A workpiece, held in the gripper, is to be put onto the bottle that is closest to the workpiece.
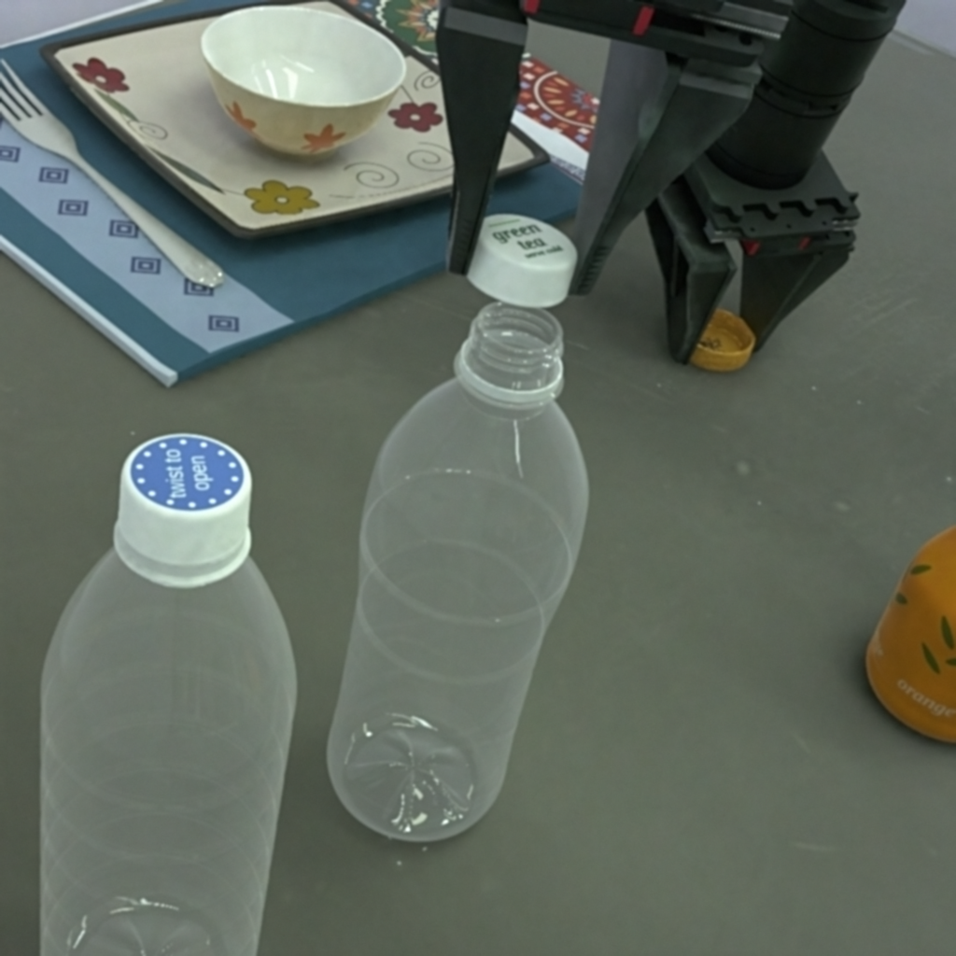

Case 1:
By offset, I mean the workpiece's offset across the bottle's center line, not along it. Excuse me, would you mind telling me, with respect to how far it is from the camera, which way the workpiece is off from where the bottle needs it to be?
Too far from the camera

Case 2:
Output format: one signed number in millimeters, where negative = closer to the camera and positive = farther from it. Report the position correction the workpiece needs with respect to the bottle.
-4.4

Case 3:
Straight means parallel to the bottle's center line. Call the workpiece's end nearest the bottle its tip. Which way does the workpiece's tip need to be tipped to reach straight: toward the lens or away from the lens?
Away from the lens, by 5°.

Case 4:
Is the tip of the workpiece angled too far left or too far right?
Too far left

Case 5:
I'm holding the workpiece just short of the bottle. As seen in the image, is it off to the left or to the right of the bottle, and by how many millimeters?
To the left, 4.5 mm

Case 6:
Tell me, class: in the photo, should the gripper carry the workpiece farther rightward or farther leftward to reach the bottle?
It should carry it farther rightward.

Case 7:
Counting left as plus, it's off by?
4.5 mm
